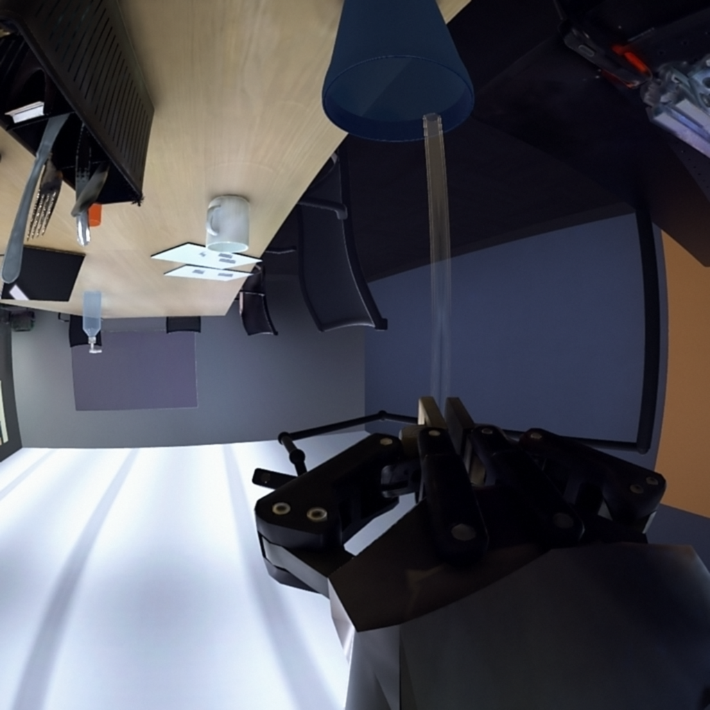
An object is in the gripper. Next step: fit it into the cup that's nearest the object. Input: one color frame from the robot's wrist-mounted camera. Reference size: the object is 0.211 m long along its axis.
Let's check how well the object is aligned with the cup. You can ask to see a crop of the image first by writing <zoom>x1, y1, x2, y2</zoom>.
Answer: <zoom>320, 0, 670, 350</zoom>
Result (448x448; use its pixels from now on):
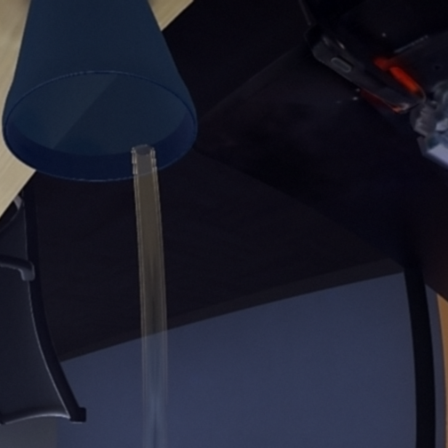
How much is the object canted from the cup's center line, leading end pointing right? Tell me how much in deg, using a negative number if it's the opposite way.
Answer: 0.6
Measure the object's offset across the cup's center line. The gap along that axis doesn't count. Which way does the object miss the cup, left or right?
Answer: right
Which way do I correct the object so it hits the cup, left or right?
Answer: left
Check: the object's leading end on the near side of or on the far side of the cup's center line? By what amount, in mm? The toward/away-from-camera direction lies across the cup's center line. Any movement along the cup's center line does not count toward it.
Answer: Near side, 1 mm
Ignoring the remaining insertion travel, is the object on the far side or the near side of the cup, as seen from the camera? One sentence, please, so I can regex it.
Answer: It is on the near side.
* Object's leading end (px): (143, 150)
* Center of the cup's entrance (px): (100, 135)
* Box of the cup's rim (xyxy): [6, 74, 193, 180]
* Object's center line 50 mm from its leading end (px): (151, 253)
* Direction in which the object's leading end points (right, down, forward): [0.00, -1.00, -0.07]
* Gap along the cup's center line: 11 mm
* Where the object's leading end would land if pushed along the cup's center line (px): (140, 131)
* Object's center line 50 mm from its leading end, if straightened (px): (152, 253)
